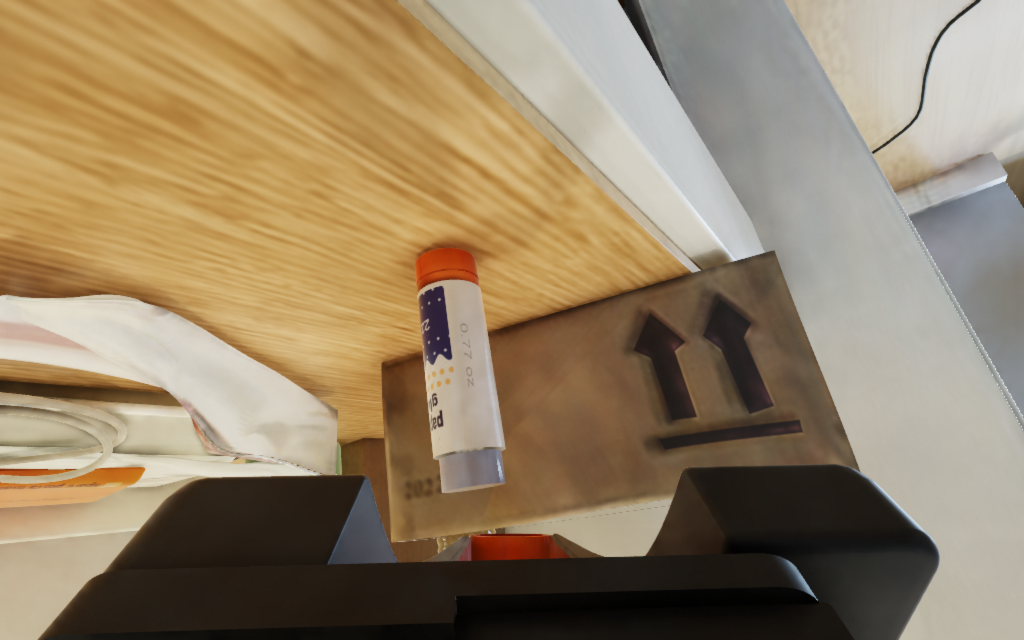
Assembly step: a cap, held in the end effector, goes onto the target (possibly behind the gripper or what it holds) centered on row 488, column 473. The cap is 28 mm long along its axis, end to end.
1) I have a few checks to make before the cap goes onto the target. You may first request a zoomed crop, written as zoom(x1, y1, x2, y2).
zoom(390, 420, 590, 620)
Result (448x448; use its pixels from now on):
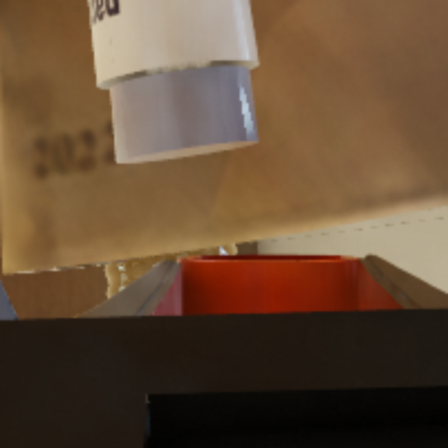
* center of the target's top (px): [188, 152]
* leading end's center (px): [269, 257]
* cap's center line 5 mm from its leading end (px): [269, 295]
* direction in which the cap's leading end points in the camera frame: [0.00, -0.92, 0.38]
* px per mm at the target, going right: 6.6
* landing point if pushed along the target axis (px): [254, 141]
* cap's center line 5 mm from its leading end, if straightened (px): [274, 295]
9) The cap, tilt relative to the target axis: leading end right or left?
right
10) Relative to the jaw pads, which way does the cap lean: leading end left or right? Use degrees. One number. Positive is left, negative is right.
-1.2
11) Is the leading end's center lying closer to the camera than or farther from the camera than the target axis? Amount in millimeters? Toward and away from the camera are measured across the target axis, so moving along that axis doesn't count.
Hard to tell from this view: somewhere between 21 mm closer and 1 mm farther. I'd look again from closer, or from another side.
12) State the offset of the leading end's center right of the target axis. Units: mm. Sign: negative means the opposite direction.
10
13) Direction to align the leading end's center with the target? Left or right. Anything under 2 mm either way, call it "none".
left
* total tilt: 8.2°
